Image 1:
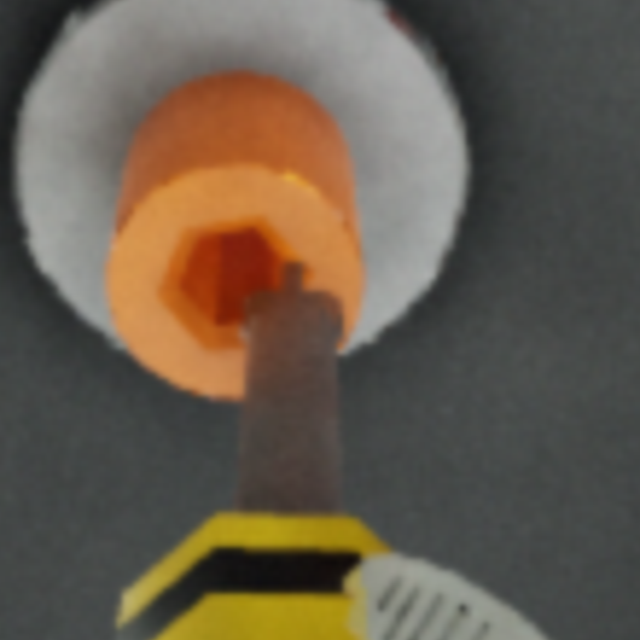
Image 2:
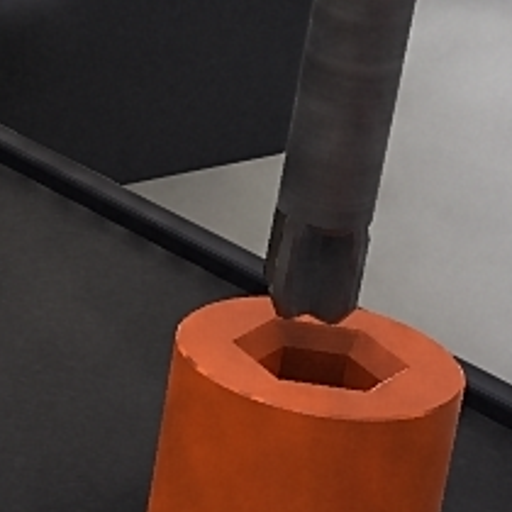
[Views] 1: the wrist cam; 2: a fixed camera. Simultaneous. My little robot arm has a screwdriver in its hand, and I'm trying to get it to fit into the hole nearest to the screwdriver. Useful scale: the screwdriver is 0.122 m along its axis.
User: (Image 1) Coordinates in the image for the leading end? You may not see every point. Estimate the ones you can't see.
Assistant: [292, 296]
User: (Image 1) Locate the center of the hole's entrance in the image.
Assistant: [234, 285]
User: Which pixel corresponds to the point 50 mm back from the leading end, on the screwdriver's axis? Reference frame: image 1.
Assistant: [287, 546]
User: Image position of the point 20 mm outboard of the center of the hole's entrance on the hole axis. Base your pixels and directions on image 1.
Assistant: [231, 367]
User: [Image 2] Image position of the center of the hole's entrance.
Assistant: [320, 354]
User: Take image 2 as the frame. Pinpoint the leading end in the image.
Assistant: [305, 310]
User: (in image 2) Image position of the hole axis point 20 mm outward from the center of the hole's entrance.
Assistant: [355, 160]
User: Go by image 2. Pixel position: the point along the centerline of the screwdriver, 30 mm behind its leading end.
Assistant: [363, 7]
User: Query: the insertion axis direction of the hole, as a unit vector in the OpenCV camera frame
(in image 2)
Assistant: [-0.13, 0.93, 0.34]
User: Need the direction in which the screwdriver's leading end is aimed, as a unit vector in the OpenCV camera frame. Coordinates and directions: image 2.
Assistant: [-0.15, 0.93, 0.33]
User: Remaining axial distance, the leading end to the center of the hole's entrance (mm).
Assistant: 6.5 mm
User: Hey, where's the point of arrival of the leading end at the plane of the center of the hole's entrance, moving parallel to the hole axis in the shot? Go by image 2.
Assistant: [294, 374]
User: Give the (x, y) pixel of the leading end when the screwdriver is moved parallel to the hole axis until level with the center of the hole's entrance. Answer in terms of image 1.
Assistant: [292, 271]
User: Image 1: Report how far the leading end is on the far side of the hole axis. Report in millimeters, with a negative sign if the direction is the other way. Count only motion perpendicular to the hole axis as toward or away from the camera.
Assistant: -1.6
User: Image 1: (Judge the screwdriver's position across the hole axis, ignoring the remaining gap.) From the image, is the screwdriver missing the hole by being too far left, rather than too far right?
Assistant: No
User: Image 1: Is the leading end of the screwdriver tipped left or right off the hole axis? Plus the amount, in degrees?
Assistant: right, 1°
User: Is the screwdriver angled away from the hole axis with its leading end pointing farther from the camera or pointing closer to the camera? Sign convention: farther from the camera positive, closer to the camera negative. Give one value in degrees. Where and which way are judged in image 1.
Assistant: 0
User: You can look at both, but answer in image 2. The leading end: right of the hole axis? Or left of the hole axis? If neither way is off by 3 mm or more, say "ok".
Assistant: ok
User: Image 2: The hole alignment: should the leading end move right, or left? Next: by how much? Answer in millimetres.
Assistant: right, 2.1 mm
